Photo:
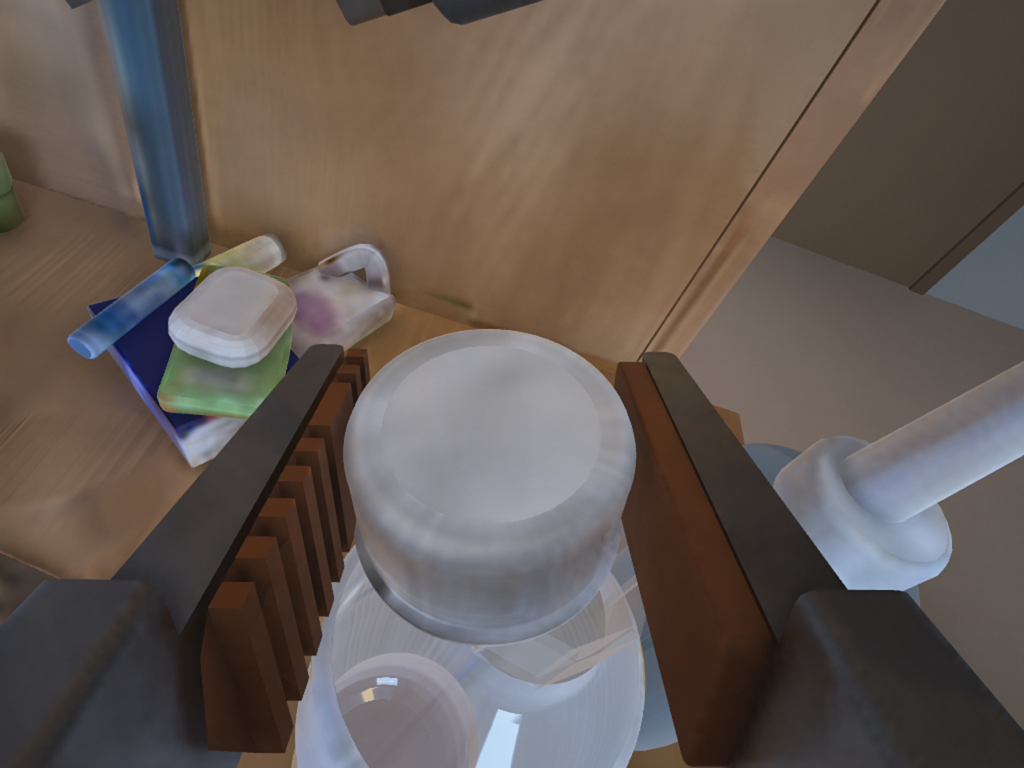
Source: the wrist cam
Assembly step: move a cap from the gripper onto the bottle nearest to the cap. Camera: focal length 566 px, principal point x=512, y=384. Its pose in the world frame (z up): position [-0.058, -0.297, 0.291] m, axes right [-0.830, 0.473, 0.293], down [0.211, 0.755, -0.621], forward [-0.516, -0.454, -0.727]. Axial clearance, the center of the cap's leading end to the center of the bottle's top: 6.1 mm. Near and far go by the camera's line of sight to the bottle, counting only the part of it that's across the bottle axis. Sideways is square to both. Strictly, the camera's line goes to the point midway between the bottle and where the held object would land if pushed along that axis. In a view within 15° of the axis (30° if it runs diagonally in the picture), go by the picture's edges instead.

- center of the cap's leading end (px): x=488, y=510
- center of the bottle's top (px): x=568, y=558
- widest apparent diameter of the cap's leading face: 263 px
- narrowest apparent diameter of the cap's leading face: 239 px
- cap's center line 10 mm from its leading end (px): x=490, y=463
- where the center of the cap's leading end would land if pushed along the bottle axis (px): x=475, y=532
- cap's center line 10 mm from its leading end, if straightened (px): x=514, y=466
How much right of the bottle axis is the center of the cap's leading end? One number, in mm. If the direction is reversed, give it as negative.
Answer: -11.0
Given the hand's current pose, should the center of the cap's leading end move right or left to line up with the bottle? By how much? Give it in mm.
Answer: 11.0 mm right
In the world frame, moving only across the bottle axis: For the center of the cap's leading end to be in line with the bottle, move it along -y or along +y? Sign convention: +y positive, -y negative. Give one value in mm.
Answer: 7.5
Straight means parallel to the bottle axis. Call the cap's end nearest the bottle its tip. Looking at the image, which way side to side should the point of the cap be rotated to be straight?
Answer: Left
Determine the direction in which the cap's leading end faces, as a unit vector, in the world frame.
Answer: [-0.21, 0.13, -0.97]
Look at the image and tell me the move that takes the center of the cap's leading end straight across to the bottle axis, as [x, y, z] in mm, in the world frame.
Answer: [-9.8, 7.5, 0.0]
